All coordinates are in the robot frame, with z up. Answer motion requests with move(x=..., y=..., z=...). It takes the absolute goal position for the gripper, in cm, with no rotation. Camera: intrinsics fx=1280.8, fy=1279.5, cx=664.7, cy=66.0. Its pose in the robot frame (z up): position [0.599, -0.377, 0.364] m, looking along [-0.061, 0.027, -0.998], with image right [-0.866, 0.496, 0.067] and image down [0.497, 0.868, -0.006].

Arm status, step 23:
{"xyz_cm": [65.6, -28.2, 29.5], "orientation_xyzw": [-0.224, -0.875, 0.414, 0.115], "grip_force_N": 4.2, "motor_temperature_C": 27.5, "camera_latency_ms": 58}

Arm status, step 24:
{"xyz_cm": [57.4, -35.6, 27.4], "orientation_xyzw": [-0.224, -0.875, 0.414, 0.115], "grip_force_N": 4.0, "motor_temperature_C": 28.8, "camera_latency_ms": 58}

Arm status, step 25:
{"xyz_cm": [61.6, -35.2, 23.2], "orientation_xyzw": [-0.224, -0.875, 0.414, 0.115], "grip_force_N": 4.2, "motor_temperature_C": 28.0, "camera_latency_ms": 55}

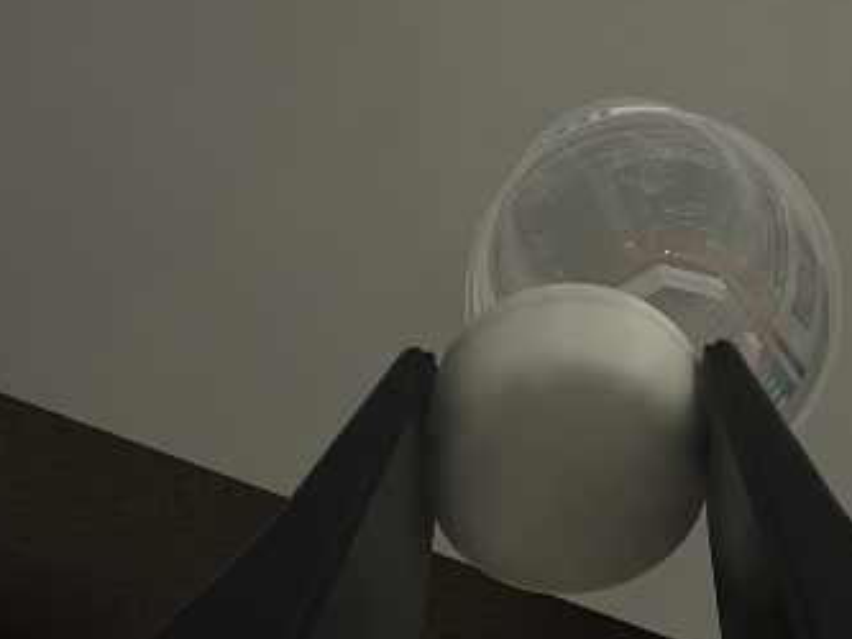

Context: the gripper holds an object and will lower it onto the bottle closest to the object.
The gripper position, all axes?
[61.6, -35.2, 23.2]
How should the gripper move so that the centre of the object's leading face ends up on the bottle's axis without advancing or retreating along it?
move(x=60.6, y=-34.2, z=23.2)
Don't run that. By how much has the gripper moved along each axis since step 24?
[4.2, 0.4, -4.2]
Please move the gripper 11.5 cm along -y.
move(x=61.6, y=-46.7, z=23.2)
